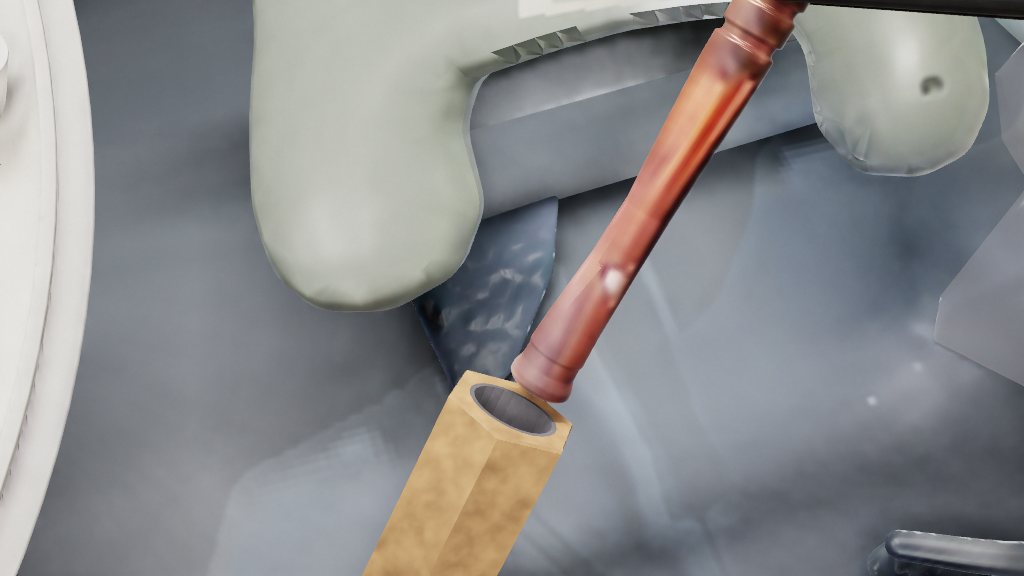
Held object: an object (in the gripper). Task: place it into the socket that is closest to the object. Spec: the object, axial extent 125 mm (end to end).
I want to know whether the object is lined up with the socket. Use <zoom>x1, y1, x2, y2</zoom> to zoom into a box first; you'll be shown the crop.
<zoom>390, 190, 730, 530</zoom>
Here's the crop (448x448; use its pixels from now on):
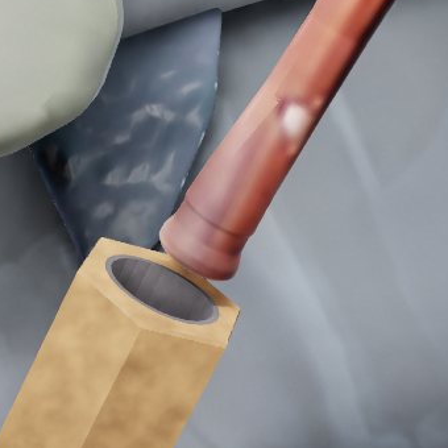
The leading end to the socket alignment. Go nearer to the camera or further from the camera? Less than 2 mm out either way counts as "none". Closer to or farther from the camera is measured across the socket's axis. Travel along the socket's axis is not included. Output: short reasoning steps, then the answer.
Leading end at (192, 261), socket at (162, 288)
Gap along the axis ≈ 3.6 mm
Pushed straight in, it lands at (181, 283)
Its miss has a component of 13.3 px further from the camera
Scale that way ≈ 3.03 px/mm
Offset = 13.3 / 3.03 = 4.4 mm
Final answer: Nearer
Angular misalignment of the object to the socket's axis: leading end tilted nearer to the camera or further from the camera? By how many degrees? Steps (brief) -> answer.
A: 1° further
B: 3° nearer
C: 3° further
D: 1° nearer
If it were straight, the object would be seen about 67° from end-on
It's seen about 64° from end-on
Its back end leans 67 - 64 = 3° nearer to the camera, so its leading end points further from the camera
Final answer: C
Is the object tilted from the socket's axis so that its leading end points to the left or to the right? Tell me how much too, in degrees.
4° left
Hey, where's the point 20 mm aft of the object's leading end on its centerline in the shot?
(264, 142)
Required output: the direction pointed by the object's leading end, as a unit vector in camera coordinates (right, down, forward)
[-0.46, 0.80, 0.39]
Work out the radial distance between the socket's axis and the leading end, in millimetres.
4.8
